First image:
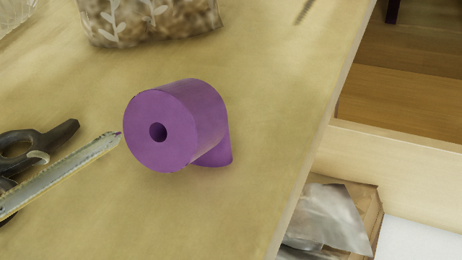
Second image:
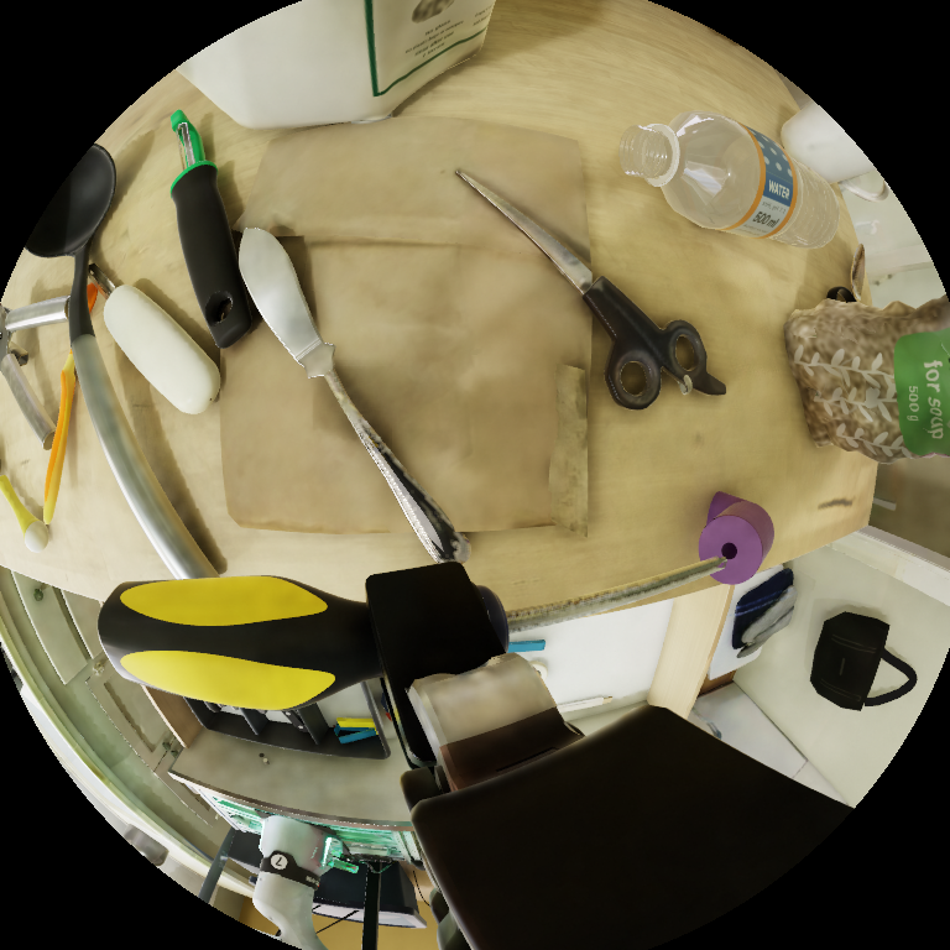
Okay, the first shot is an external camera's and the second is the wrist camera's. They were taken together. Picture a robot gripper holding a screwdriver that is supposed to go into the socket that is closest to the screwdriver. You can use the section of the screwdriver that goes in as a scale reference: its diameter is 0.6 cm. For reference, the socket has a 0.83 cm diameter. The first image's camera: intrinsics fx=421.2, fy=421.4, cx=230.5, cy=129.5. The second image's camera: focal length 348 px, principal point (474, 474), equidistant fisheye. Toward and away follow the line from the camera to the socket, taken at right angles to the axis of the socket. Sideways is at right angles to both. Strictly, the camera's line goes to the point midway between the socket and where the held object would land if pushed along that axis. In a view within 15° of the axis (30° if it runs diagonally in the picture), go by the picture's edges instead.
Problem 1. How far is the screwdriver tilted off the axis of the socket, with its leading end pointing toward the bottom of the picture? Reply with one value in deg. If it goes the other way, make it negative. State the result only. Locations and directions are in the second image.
5
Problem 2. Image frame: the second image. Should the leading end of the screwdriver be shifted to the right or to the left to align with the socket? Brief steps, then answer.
Leading end at (725, 560), socket at (729, 551)
Gap along the axis ≈ 19.5 mm
Pushed straight in, it lands at (738, 545)
Its miss has a component of 7.2 px to the right
Scale that way ≈ 1.96 px/mm
Offset = 7.2 / 1.96 = 3.7 mm
So: left
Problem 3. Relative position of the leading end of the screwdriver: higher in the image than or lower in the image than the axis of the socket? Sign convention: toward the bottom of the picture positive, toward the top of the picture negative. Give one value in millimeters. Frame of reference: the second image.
-4.0
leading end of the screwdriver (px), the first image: (119, 133)
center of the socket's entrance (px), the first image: (158, 132)
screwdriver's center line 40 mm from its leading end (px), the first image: (20, 195)
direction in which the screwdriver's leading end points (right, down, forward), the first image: [0.49, -0.43, 0.76]
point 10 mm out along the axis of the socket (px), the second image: (722, 558)
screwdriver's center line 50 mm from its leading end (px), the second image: (648, 587)
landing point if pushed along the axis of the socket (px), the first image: (150, 120)
